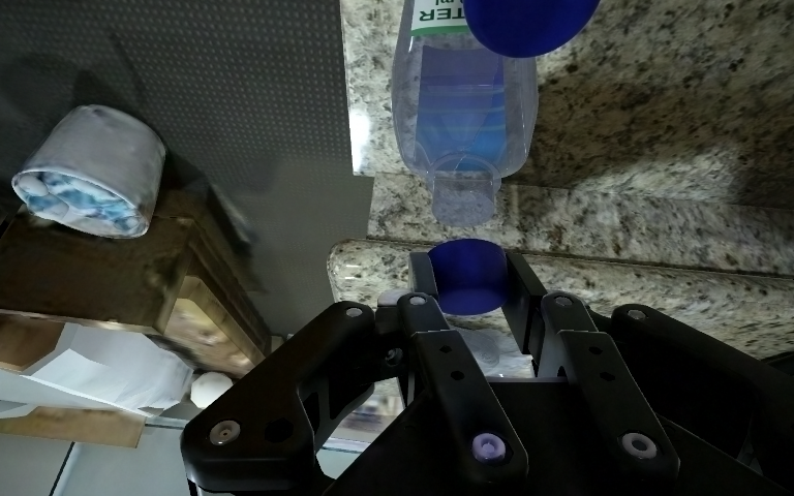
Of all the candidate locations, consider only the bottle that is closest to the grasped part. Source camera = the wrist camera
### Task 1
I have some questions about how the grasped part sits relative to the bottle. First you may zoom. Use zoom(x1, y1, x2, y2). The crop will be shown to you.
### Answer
zoom(340, 160, 530, 350)
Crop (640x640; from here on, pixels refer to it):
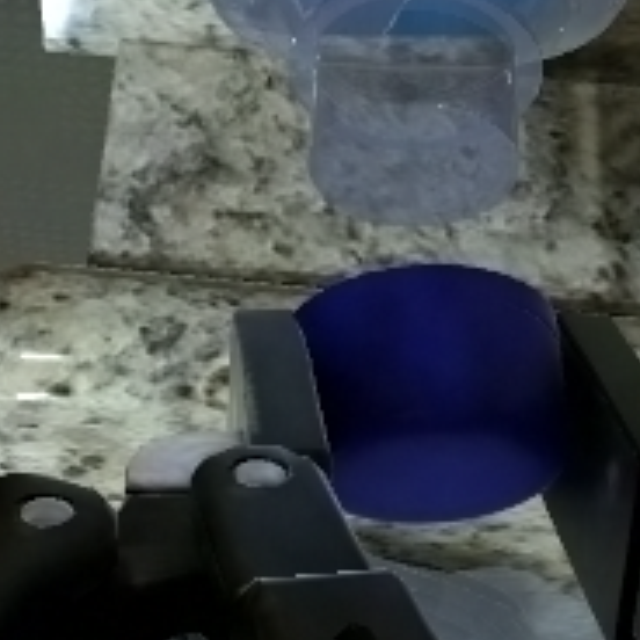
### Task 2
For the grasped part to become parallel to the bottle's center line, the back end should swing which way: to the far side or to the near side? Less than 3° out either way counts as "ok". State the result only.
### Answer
ok
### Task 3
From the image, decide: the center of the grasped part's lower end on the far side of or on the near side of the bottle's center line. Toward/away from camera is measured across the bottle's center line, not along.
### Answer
Far side
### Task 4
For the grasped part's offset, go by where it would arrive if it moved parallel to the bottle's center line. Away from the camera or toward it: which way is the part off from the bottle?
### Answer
away
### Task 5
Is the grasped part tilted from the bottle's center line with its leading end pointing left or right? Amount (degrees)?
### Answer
5° left
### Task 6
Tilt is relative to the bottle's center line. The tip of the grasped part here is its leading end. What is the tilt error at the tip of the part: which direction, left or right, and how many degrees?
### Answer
Left, 5°
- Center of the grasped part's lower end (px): (417, 332)
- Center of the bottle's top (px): (412, 168)
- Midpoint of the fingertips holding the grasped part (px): (411, 387)
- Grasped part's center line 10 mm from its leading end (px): (425, 410)
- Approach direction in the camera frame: [0.09, -0.86, 0.50]
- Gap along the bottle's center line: 21 mm
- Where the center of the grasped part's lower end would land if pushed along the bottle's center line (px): (419, 180)
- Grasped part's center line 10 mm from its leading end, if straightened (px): (416, 411)
